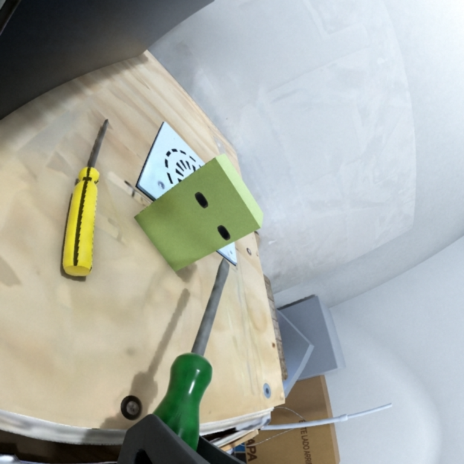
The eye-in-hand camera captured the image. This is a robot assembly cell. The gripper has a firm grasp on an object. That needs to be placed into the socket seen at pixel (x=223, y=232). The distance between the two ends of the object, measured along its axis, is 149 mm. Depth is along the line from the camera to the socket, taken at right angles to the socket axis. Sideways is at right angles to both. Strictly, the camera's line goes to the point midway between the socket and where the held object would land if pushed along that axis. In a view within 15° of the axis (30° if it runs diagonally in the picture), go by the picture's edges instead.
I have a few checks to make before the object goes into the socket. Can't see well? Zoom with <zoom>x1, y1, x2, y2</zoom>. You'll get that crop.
<zoom>190, 200, 290, 300</zoom>
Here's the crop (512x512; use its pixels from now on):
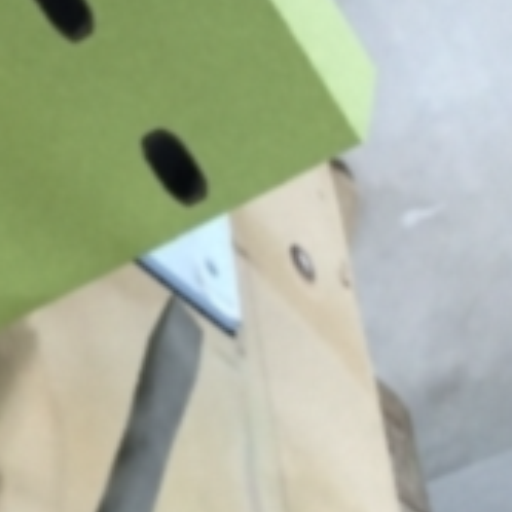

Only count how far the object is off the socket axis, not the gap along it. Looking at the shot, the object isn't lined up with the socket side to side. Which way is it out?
Right

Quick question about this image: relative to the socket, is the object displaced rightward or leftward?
It's displaced rightward.

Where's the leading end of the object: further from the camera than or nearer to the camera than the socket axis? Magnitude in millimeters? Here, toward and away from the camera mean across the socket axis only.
18.7 mm further

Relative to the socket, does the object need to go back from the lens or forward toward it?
Forward toward the lens, 18.7 mm.

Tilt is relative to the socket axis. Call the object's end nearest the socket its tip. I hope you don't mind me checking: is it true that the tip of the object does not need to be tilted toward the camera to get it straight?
Yes

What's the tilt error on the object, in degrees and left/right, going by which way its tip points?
2.2° left

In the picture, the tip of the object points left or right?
left
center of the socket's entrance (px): [174, 167]
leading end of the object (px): [187, 314]
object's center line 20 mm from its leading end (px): [157, 408]
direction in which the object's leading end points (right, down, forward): [0.16, -0.47, 0.87]
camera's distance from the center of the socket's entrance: 15.1 cm
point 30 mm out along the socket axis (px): [117, 281]
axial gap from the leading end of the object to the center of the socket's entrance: 2.3 mm
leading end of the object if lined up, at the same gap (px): [171, 174]
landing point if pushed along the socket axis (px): [190, 305]
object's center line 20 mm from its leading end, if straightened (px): [154, 398]
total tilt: 4.2°
